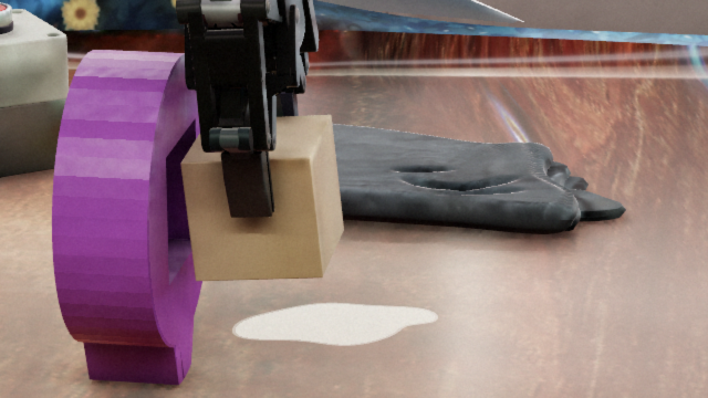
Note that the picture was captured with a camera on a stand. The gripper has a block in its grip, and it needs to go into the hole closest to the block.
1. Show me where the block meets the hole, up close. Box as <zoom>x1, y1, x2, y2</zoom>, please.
<zoom>130, 80, 410, 360</zoom>
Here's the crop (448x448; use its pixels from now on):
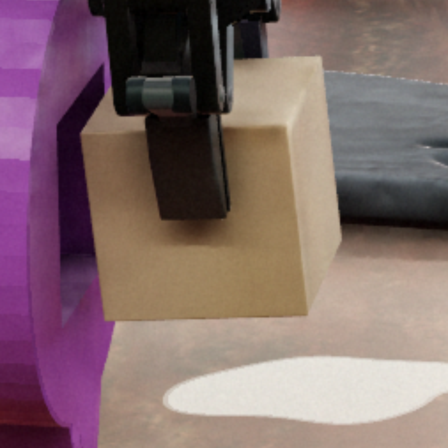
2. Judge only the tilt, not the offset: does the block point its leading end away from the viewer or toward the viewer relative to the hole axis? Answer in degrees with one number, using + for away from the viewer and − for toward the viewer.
2
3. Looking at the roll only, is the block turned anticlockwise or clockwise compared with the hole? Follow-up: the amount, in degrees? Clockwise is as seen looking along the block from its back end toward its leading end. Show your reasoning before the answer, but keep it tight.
Across its leading end, its midline runs from (101, 97) to (125, 283)
Matched to the hole, that would run from (102, 95) to (124, 285)
So it's rolled about 3° anticlockwise
Answer: Anticlockwise, 3°
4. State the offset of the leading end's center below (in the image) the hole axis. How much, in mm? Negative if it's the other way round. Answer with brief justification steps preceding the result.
Leading end at (113, 191), hole at (83, 193)
Gap along the axis ≈ 9.0 mm
Pushed straight in, it lands at (83, 189)
Its miss has a component of 3.5 px toward the top of the picture
Scale that way ≈ 3.39 px/mm
Offset = 3.5 / 3.39 = 1.0 mm
Answer: -1.0
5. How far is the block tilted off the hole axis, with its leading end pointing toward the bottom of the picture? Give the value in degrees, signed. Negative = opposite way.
5
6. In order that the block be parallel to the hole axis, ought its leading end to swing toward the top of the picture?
Yes
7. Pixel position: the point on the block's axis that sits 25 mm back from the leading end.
(196, 188)
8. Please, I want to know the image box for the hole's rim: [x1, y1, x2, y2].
[56, 60, 108, 329]
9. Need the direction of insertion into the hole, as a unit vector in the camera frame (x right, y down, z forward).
[-0.99, -0.05, 0.15]
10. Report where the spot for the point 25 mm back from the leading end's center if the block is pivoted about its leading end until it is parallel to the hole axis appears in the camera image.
(197, 195)
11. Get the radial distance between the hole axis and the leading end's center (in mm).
1.4 mm
